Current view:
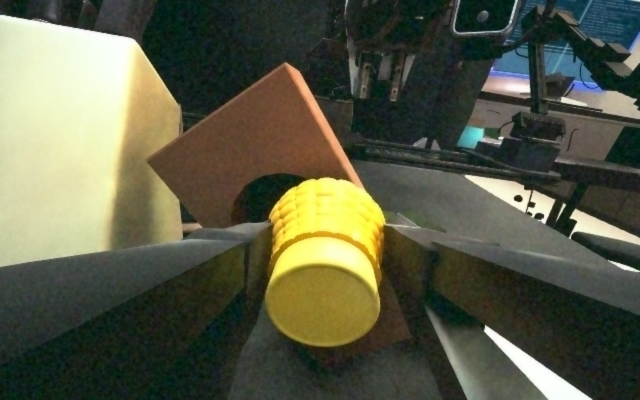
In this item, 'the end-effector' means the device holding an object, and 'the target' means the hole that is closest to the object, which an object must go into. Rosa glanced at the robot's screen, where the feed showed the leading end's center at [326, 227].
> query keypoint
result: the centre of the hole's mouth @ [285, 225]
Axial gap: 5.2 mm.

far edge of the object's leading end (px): [316, 270]
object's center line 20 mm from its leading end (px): [324, 263]
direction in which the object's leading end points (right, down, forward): [0.06, -0.40, 0.91]
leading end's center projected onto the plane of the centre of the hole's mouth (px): [327, 221]
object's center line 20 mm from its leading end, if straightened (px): [325, 262]

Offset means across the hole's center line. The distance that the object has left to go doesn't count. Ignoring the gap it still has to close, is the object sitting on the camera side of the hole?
Yes

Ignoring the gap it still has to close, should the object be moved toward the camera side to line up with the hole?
No

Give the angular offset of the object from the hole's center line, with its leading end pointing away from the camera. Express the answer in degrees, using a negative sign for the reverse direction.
-1

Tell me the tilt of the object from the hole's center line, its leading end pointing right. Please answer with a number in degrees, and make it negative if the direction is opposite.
1
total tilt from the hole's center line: 1°
